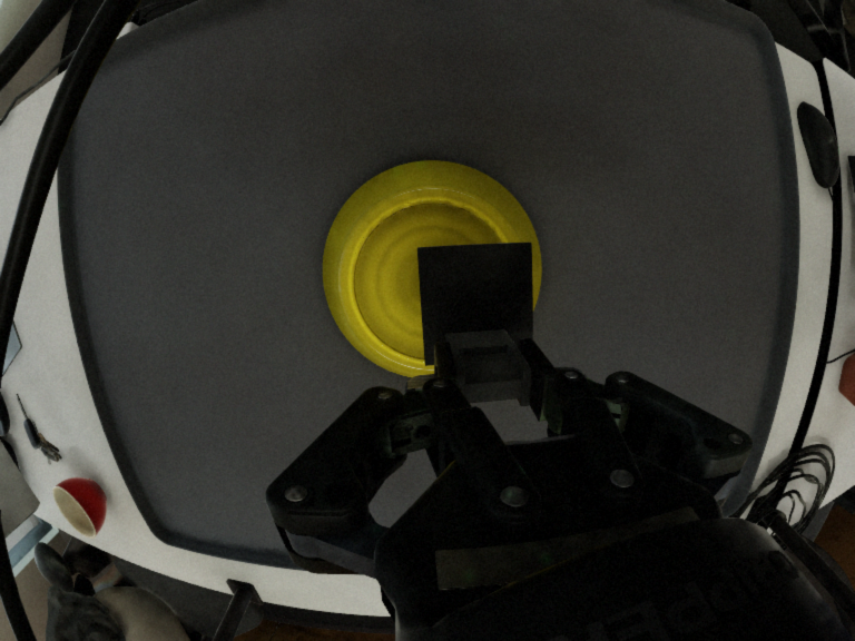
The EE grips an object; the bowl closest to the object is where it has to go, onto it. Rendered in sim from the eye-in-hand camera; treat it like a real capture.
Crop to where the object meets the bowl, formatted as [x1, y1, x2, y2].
[160, 140, 630, 610]
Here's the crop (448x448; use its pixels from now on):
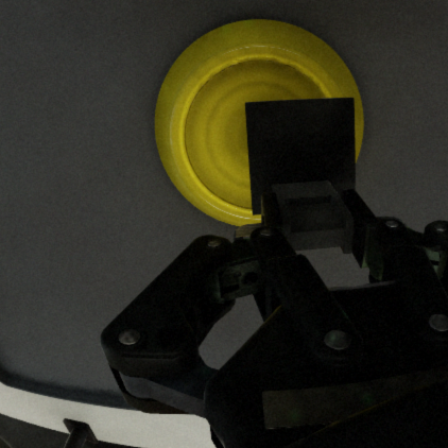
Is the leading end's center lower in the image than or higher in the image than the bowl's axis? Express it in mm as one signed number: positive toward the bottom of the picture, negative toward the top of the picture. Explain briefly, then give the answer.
Leading end at (301, 154), bowl at (260, 136)
Gap along the axis ≈ 40.0 mm
Pushed straight on, it lands at (294, 143)
Its miss has a component of 6.0 px toward the bottom of the picture
Scale that way ≈ 1.52 px/mm
Offset = 6.0 / 1.52 = 3.9 mm
Final answer: 3.9
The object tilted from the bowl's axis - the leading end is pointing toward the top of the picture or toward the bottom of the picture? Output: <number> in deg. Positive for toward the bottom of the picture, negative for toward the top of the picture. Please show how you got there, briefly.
Leading end at (301, 154)
50 mm back along its center line: (320, 186)
If it were straight, that would be at (316, 178)
The difference has a component of 8.7 px toward the bottom of the picture
At about 2.34 px/mm, that's 8.7 / 2.34 = 3.7 mm
Its tail end leans asin(3.7 / 50) = 4° that way, so its leading end points toward the top of the picture
Final answer: -4
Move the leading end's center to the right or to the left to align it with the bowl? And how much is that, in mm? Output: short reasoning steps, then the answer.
Leading end at (301, 154), bowl at (260, 136)
Gap along the axis ≈ 40.0 mm
Pushed straight on, it lands at (294, 143)
Its miss has a component of 34.4 px to the right
Scale that way ≈ 1.53 px/mm
Offset = 34.4 / 1.53 = 22.5 mm
Final answer: 22.5 mm left
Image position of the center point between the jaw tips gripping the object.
(308, 208)
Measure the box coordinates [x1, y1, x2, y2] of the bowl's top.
[170, 44, 350, 223]
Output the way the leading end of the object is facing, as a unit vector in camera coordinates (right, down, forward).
[-0.03, -0.31, 0.95]
